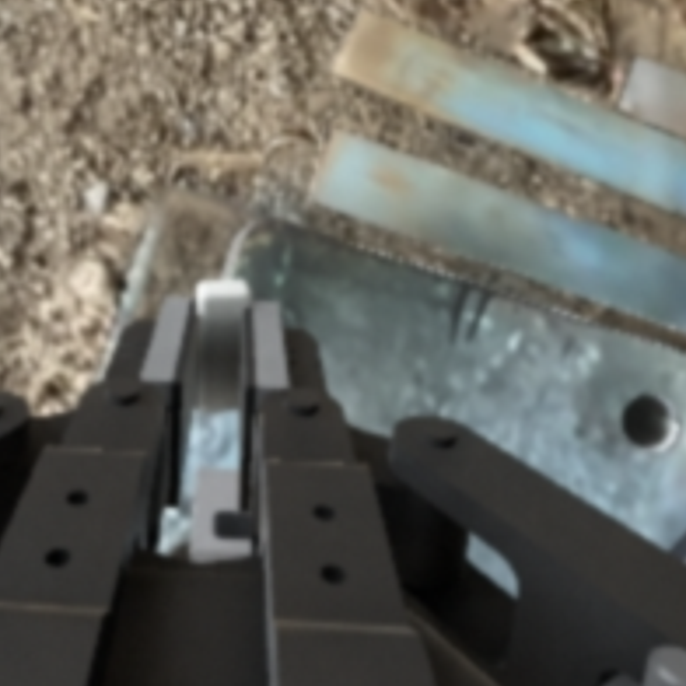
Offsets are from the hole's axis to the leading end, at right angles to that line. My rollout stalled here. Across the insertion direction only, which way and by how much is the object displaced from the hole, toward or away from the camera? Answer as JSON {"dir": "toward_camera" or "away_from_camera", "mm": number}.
{"dir": "away_from_camera", "mm": 6}

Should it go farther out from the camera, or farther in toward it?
Farther in toward the camera, 6 mm.

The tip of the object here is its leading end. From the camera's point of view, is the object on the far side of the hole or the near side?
The far side

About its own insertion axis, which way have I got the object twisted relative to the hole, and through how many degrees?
Counterclockwise, through 11.8 degrees.

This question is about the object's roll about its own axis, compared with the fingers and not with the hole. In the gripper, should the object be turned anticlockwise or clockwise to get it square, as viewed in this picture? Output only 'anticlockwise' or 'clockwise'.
clockwise

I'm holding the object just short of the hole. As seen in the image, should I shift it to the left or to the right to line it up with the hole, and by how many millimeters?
To the right, 6 mm
